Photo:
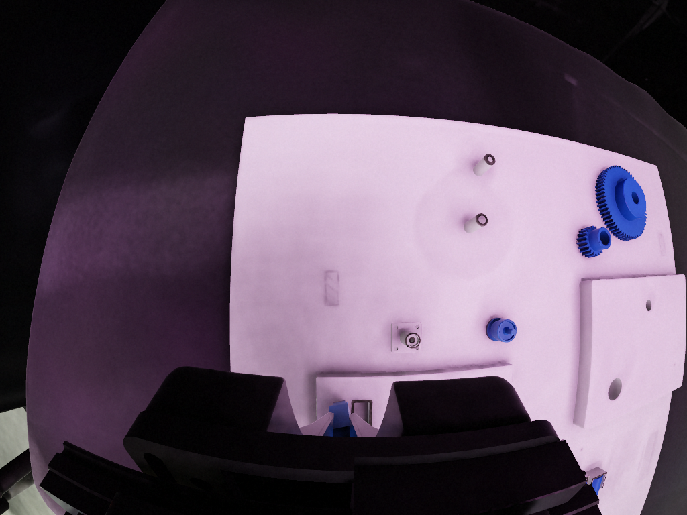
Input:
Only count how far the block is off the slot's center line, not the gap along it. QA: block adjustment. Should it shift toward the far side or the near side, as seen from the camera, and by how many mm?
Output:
Far side, 4.6 mm

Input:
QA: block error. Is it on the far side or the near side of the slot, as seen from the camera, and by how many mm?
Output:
Near side, 4.6 mm

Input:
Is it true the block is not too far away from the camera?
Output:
Yes

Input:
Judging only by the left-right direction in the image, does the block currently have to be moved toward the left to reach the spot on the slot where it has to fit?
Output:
No

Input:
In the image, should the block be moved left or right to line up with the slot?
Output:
Right

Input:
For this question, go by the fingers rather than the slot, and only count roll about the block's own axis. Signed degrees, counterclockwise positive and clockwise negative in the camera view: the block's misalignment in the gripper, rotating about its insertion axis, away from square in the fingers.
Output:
15°

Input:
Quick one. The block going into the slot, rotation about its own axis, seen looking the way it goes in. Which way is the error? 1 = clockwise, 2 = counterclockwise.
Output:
2

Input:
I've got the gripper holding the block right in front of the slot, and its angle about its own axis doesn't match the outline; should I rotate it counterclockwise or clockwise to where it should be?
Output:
Rotate it 14° clockwise.

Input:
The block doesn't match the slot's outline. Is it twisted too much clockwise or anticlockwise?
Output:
anticlockwise
